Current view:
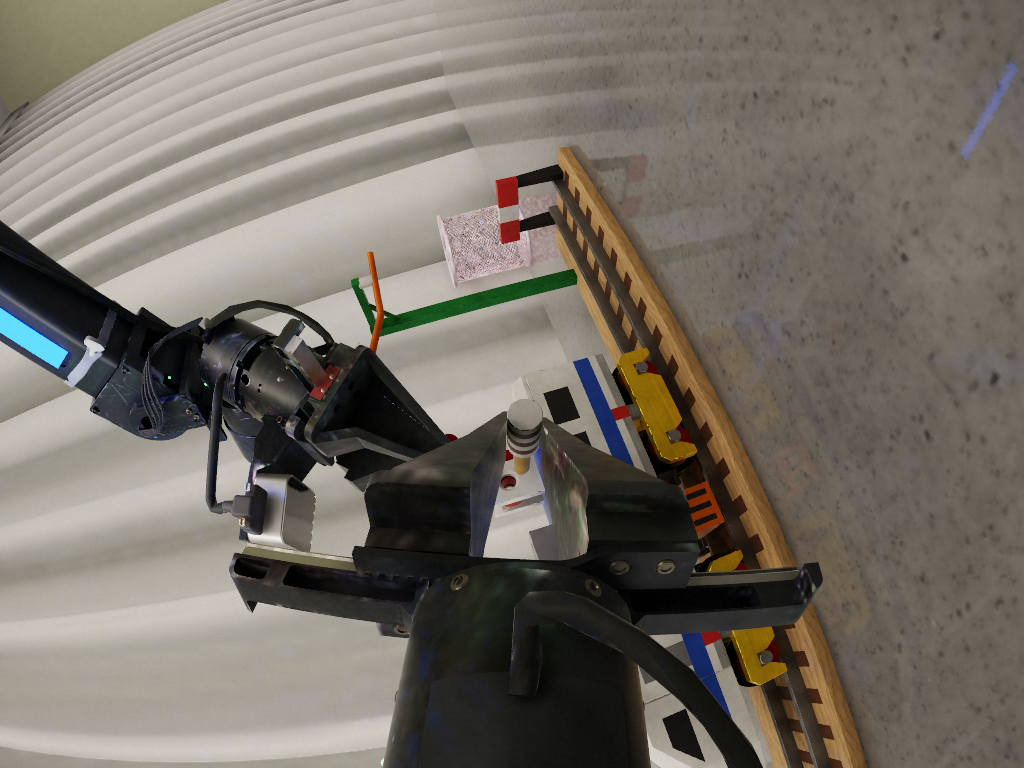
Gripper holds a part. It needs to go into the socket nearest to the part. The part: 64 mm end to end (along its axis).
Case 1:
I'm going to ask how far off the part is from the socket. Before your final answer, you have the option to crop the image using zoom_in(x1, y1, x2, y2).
zoom_in(490, 430, 590, 530)
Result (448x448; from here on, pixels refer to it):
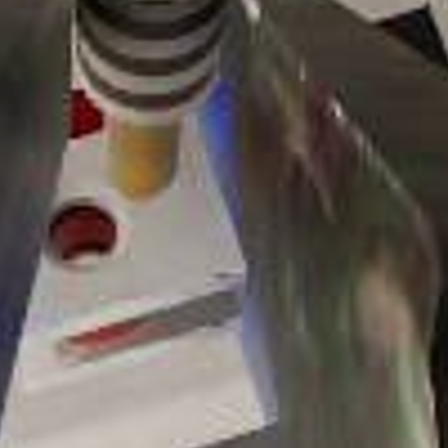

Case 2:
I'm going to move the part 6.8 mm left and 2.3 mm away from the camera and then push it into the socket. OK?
Yes. It's already straight, so go ahead.

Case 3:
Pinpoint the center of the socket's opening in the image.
(81, 227)

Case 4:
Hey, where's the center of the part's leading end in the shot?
(139, 189)

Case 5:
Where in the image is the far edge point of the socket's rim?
(79, 187)

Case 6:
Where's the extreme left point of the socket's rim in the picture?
(38, 228)

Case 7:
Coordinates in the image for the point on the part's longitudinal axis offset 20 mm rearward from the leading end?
(143, 121)

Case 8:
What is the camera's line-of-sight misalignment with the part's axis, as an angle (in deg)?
21°

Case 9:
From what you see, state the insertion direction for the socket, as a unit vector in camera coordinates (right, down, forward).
[0.02, 0.49, 0.87]

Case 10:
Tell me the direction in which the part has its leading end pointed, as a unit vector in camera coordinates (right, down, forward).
[-0.01, 0.51, 0.86]

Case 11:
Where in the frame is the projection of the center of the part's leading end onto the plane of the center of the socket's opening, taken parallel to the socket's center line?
(139, 242)

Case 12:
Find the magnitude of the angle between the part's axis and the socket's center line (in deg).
2°
